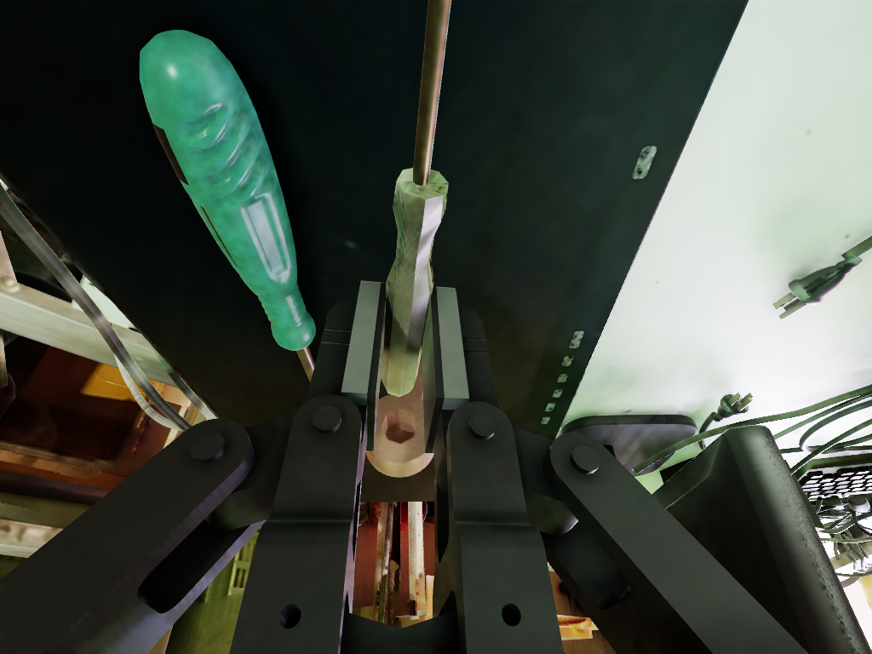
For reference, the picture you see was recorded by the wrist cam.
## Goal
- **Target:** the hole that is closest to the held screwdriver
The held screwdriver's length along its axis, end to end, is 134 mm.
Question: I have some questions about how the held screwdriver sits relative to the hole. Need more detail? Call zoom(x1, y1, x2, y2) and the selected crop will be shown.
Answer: zoom(300, 280, 500, 480)
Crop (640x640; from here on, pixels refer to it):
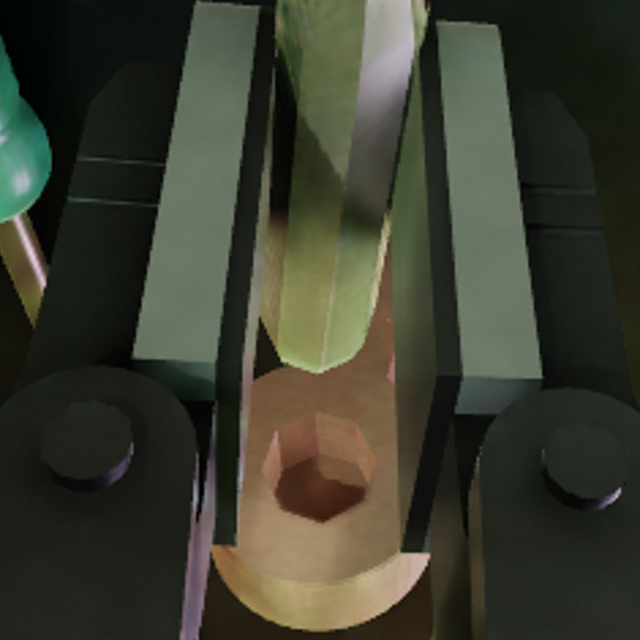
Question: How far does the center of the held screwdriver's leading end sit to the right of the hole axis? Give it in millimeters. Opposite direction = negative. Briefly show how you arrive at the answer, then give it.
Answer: Leading end at (314, 327), hole at (318, 465)
Gap along the axis ≈ 24.4 mm
Pushed straight in, it lands at (323, 436)
Its miss has a component of 6.7 px to the right
Scale that way ≈ 8.64 px/mm
Offset = 6.7 / 8.64 = 0.8 mm
So: 0.8
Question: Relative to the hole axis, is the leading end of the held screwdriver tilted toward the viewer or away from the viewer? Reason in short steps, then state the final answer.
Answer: If it were straight, the held screwdriver would be seen about 32° from end-on
It's seen about 30° from end-on
Its tail end leans 32 - 30 = 2° toward the viewer, so its leading end points away from the viewer
So: away
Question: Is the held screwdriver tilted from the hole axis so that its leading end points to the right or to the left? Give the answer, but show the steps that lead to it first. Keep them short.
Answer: Leading end at (314, 327)
30 mm back along its center line: (333, 152)
If it were straight, that would be at (299, 143)
The difference has a component of 32.3 px to the right
At about 11.69 px/mm, that's 32.3 / 11.69 = 2.8 mm
Its tail end leans asin(2.8 / 30) = 5° that way, so its leading end points to the left
So: left
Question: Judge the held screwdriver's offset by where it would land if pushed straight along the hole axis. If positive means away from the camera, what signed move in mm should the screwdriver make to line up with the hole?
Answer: -3.6 mm
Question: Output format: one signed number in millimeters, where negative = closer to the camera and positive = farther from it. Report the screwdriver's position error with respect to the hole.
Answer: 3.6
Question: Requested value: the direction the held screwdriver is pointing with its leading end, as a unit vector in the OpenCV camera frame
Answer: [-0.12, 0.60, 0.79]
